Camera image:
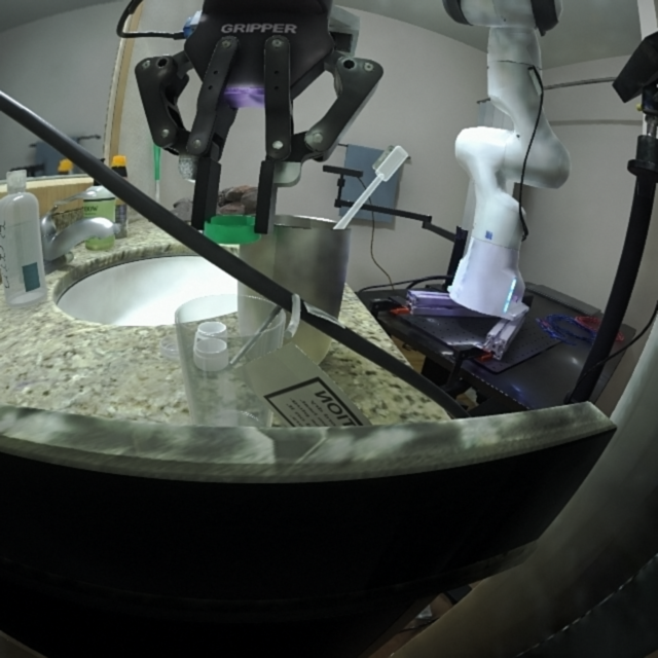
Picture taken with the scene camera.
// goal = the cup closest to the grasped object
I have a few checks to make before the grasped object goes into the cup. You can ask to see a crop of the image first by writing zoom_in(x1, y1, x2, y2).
zoom_in(120, 190, 340, 410)
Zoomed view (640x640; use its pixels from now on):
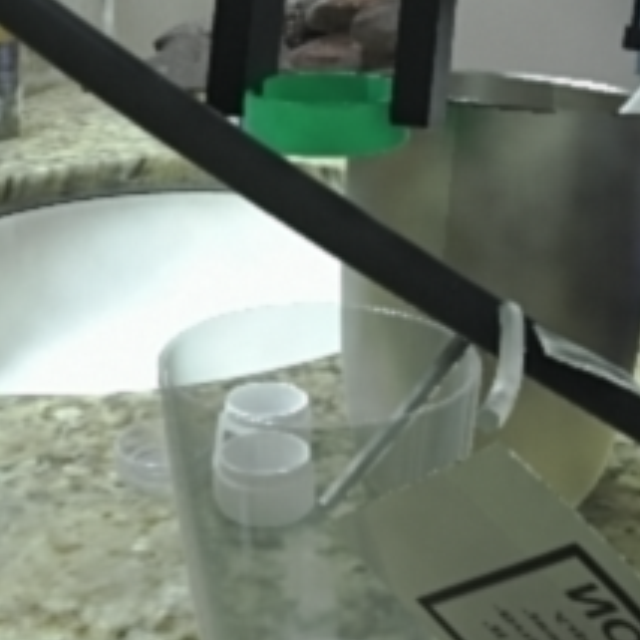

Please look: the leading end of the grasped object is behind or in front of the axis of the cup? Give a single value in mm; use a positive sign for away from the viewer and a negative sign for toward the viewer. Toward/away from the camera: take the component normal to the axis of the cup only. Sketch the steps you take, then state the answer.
Lower end at [326, 137], cup at [319, 355]
Gap along the axis ≈ 30.0 mm
Pushed straight in, it lands at [319, 294]
Its miss has a component of 60.5 px away from the viewer
Scale that way ≈ 1.95 px/mm
Offset = 60.5 / 1.95 = 31.0 mm
So: 31.0

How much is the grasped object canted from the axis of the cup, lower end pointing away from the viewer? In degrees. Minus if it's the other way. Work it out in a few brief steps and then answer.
If it were straight, the grasped object would be seen about 81° from end-on
It's seen about 76° from end-on
Its tail end leans 81 - 76 = 5° toward the viewer, so its lower end points away from the viewer
So: 5

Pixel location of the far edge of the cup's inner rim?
[320, 304]

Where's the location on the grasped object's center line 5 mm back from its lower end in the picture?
[327, 110]

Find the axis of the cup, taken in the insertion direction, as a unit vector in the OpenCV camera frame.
[-0.13, 0.91, 0.40]

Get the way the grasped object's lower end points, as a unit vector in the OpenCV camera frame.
[-0.12, 0.87, 0.48]

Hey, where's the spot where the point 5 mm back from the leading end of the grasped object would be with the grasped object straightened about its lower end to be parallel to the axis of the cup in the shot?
[327, 110]

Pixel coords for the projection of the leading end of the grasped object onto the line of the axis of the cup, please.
[325, 171]
